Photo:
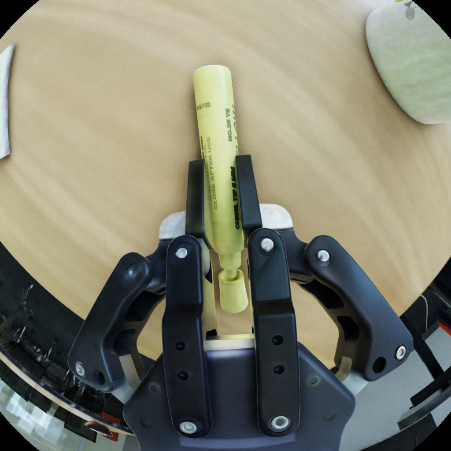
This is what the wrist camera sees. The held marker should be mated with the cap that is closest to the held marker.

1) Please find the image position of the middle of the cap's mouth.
[230, 275]
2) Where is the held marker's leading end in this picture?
[231, 278]
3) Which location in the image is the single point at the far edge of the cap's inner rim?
[230, 269]
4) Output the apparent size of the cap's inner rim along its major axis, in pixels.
20 px
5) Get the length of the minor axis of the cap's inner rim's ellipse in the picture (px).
12 px
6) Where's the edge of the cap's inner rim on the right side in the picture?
[241, 273]
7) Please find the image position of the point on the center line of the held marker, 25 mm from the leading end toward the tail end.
[228, 238]
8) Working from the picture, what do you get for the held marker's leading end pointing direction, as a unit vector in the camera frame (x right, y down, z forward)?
[0.09, 0.95, 0.31]
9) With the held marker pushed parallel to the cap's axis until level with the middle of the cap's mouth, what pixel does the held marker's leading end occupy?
[232, 281]
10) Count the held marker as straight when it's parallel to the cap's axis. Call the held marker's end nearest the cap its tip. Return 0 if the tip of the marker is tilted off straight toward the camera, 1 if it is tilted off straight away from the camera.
0
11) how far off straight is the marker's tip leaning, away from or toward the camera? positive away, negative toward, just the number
-4°
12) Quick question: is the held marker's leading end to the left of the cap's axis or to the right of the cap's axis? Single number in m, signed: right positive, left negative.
0.000
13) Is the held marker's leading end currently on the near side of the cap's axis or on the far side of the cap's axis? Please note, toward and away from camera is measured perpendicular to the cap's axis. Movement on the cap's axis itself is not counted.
Near side
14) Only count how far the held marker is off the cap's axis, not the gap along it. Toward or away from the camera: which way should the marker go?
Away from the camera
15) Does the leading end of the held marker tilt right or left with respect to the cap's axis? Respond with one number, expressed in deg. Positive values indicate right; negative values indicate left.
-1
